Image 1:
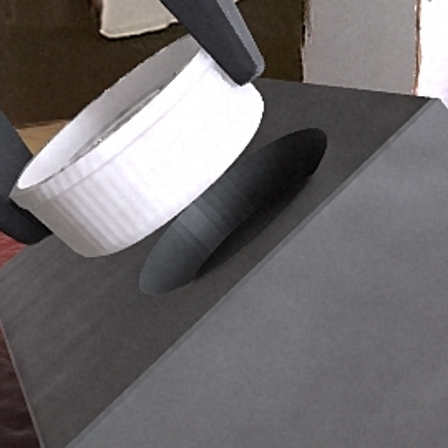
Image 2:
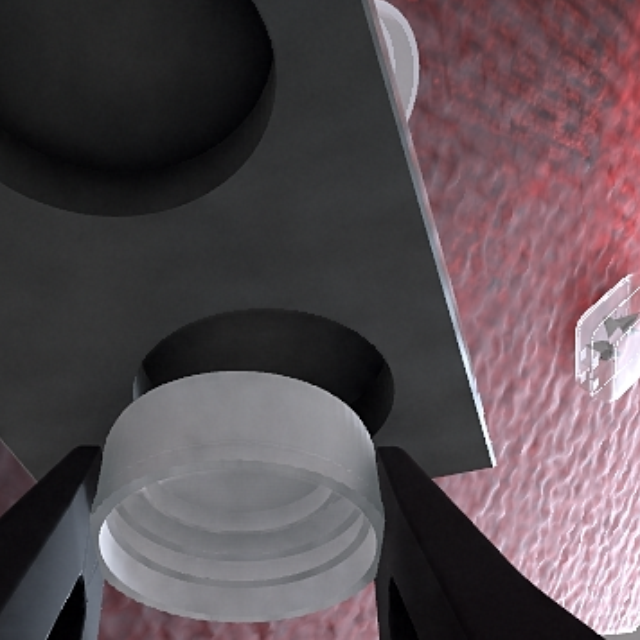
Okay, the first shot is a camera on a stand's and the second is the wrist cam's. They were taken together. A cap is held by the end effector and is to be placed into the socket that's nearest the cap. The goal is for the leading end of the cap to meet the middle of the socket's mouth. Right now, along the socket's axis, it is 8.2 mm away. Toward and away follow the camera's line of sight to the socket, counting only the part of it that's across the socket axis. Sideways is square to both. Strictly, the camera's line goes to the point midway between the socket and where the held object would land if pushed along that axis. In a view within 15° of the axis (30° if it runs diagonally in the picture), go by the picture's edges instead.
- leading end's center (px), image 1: (178, 178)
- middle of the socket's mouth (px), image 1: (233, 206)
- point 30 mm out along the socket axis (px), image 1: (86, 49)
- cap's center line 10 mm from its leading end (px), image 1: (128, 127)
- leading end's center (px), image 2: (239, 450)
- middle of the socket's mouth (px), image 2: (263, 399)
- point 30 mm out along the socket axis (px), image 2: (267, 621)
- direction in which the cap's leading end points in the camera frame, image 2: [0.01, -0.64, 0.77]
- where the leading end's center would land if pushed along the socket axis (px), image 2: (240, 398)
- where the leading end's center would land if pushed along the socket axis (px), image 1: (216, 219)

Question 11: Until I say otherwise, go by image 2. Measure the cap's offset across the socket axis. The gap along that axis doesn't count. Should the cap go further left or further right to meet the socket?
right

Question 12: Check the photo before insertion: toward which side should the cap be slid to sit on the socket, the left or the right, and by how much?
The right, 3.1 mm
